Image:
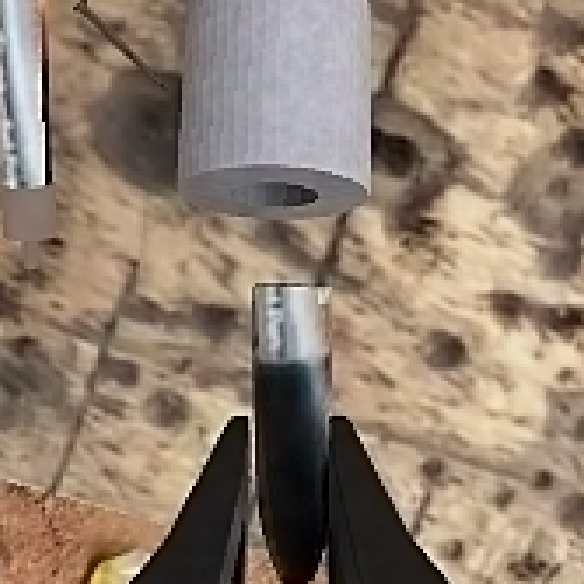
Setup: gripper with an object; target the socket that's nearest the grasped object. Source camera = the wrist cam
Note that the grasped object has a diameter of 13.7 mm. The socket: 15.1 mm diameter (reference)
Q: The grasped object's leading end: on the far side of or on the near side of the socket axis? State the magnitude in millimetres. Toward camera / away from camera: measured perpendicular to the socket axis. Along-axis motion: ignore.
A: 3 mm to the far side

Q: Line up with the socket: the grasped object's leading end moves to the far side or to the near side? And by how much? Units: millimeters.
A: 3 mm to the near side

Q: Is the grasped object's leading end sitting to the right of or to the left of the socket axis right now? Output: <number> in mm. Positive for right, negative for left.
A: +3

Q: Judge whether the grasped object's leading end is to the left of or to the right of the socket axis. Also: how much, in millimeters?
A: 3 mm right

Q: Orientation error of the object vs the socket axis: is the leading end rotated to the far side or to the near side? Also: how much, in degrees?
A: 11.5° to the near side

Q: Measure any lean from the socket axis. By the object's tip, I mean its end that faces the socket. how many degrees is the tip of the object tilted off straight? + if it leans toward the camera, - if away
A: +11.5°
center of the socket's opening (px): (274, 195)
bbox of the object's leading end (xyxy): [253, 283, 332, 285]
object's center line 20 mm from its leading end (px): (292, 404)
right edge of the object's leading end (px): (332, 284)
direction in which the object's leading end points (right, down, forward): [0.00, -1.00, 0.07]
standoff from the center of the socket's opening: 15 mm
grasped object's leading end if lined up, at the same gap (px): (272, 280)
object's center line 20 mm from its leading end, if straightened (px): (290, 405)
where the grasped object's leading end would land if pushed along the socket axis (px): (294, 201)
